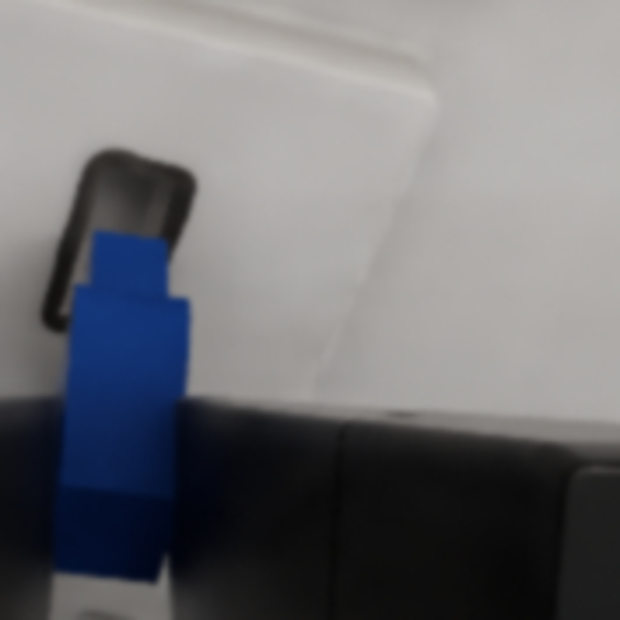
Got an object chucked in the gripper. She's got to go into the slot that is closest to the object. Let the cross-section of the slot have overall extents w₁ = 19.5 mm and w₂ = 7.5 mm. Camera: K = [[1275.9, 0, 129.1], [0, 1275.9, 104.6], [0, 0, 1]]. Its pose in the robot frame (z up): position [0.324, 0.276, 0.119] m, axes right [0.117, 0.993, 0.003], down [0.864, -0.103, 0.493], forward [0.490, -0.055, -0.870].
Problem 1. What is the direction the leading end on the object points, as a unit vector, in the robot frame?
[-0.02, 0.01, -1.00]
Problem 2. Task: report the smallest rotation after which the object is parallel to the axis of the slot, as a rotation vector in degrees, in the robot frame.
[0, -1, 0]
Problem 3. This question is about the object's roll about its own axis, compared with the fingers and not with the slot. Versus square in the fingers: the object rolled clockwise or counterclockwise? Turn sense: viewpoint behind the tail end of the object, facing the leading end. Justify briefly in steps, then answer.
Across its leading end, its midline runs from (78, 307) to (149, 317)
Square in the fingers, that would run from (78, 311) to (149, 313)
So it's rolled about 8° clockwise
Answer: clockwise
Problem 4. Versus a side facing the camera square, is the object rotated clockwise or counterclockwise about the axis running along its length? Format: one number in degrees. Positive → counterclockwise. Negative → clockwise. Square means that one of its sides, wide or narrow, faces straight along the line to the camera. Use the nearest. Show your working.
Across its leading end, its midline runs from (78, 307) to (149, 317)
Square to the camera, that would run from (78, 311) to (149, 313)
So it's rolled about 8° clockwise
Answer: -8
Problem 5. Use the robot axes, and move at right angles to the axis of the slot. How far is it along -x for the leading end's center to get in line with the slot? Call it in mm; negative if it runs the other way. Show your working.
Move right ≈ 0.2 mm, along [0.13, 0.99, 0.00]
Move to the far side ≈ -0.6 mm, along [0.99, -0.13, 0.00]
x: 0.2 × 0.13 + -0.6 × 0.99 = -0.6 mm
Answer: +0.6
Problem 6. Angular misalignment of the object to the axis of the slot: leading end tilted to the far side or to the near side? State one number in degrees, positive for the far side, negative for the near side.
-1
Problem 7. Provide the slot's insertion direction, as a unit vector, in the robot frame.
[0.00, 0.00, -1.00]
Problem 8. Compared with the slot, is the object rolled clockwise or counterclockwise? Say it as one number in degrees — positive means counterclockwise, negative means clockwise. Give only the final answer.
+6
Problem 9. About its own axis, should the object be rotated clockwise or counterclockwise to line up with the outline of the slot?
clockwise
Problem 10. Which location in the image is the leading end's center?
(114, 312)
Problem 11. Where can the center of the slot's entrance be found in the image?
(116, 252)
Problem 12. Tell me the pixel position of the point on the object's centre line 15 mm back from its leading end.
(111, 427)
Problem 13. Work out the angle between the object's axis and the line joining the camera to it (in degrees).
40
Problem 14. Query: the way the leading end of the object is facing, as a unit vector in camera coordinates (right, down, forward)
[0.00, -0.51, 0.86]
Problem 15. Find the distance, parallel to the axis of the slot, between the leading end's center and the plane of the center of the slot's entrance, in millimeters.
8.7 mm
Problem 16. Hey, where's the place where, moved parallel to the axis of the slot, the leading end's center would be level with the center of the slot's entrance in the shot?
(114, 257)
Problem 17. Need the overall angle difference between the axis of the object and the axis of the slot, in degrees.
1
